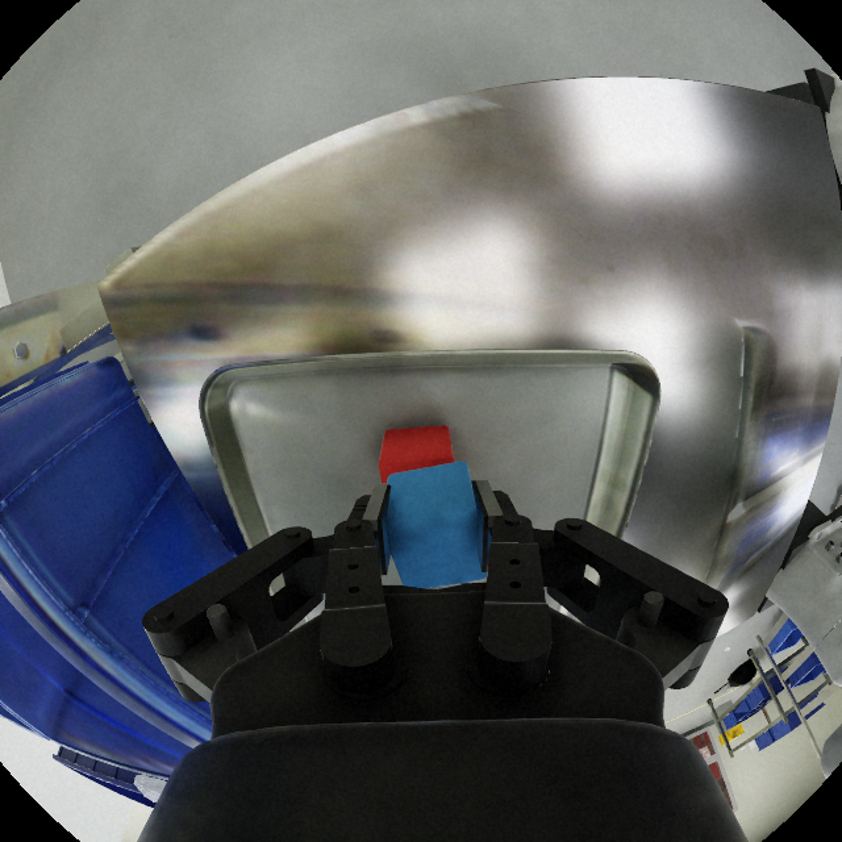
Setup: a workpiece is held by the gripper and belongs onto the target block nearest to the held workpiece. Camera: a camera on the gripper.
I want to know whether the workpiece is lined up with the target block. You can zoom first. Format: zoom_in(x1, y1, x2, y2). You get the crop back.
zoom_in(330, 390, 550, 610)
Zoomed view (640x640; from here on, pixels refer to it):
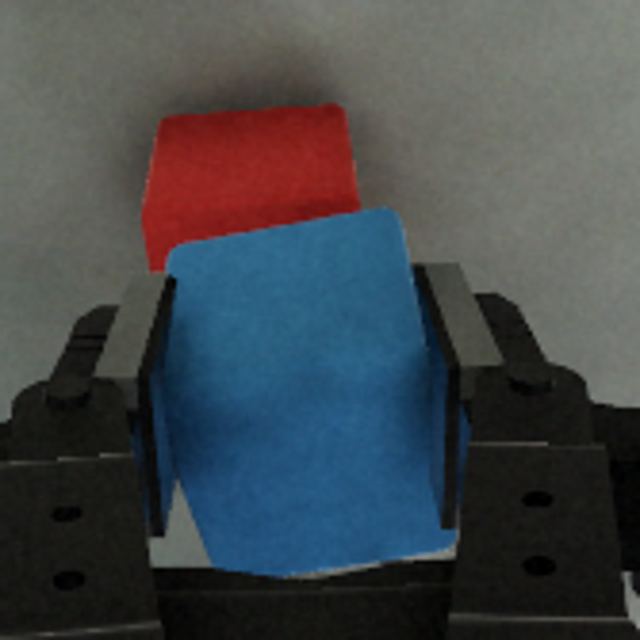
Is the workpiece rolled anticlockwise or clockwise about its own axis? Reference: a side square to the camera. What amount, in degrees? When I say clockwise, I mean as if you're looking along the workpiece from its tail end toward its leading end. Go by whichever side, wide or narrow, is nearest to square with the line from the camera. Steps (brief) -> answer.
Across its leading end, its midline runs from [198, 340] to [414, 302]
Square to the camera, that would run from [195, 326] to [415, 317]
So it's rolled about 10° anticlockwise
Answer: Anticlockwise, 10°
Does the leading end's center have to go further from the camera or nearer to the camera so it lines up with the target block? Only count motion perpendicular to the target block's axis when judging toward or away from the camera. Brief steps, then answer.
Leading end at [305, 322], target block at [258, 305]
Gap along the axis ≈ 16.0 mm
Pushed straight on, it lands at [302, 263]
Its miss has a component of 40.7 px nearer to the camera
Scale that way ≈ 4.79 px/mm
Offset = 40.7 / 4.79 = 8.5 mm
Answer: Further
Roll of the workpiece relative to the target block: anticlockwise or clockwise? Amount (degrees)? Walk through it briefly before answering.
Across its leading end, its midline runs from [198, 340] to [414, 302]
Matched to the target block, that would run from [195, 328] to [415, 314]
So it's rolled about 8° anticlockwise
Answer: Anticlockwise, 8°
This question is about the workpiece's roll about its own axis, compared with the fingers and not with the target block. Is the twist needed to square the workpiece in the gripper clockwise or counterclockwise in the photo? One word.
clockwise
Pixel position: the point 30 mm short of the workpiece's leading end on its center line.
[310, 456]
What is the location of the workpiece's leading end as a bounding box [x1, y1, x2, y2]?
[166, 199, 430, 427]
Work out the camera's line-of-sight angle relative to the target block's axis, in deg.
37°
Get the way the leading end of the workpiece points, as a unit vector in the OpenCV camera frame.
[0.01, -0.41, 0.91]
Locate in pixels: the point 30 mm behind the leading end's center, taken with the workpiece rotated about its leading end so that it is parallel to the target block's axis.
[312, 460]
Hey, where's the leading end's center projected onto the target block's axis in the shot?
[258, 365]
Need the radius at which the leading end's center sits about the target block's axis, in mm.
11.3 mm
